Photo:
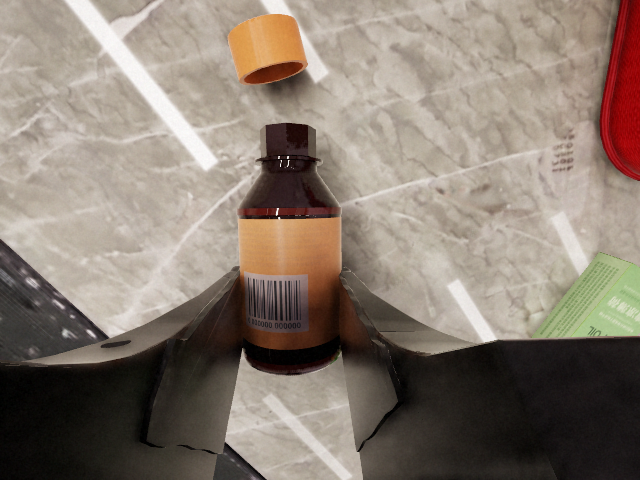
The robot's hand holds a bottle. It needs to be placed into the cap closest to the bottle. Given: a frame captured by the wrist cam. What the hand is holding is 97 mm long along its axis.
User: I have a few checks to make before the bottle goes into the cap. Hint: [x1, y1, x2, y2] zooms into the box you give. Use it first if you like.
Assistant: [120, 0, 410, 290]
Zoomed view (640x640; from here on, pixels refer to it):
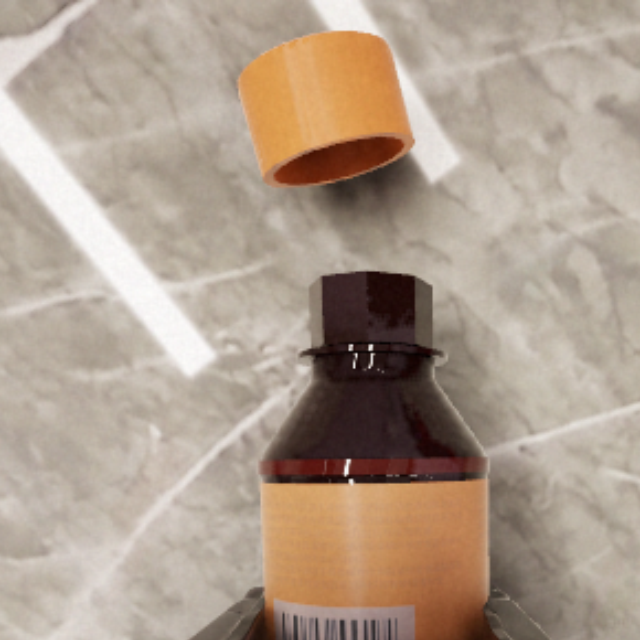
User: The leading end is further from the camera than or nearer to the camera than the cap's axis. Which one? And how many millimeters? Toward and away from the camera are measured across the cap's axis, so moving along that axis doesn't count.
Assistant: 2 mm nearer
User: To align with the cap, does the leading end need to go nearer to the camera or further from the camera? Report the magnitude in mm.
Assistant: 2 mm further
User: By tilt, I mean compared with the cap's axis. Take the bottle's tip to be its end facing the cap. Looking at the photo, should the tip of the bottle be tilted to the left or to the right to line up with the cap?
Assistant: To the left.
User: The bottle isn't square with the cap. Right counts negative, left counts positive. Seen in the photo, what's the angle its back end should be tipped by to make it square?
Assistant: -14°
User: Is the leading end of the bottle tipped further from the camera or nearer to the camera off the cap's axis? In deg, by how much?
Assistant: 10 degrees further
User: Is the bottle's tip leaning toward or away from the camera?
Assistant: It's leaning away from the camera.
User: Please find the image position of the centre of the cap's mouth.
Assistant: (339, 162)
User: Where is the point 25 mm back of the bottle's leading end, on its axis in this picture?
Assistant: (373, 420)
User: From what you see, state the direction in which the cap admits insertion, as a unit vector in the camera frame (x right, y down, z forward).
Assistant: [-0.25, -0.93, -0.28]
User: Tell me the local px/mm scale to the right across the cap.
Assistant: 5.5
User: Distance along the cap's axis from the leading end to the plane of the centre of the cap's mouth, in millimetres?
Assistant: 22 mm
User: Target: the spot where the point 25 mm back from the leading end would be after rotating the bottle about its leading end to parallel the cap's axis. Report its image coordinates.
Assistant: (405, 415)
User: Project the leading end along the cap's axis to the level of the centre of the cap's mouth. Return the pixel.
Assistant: (337, 160)
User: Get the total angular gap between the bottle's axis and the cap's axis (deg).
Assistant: 17
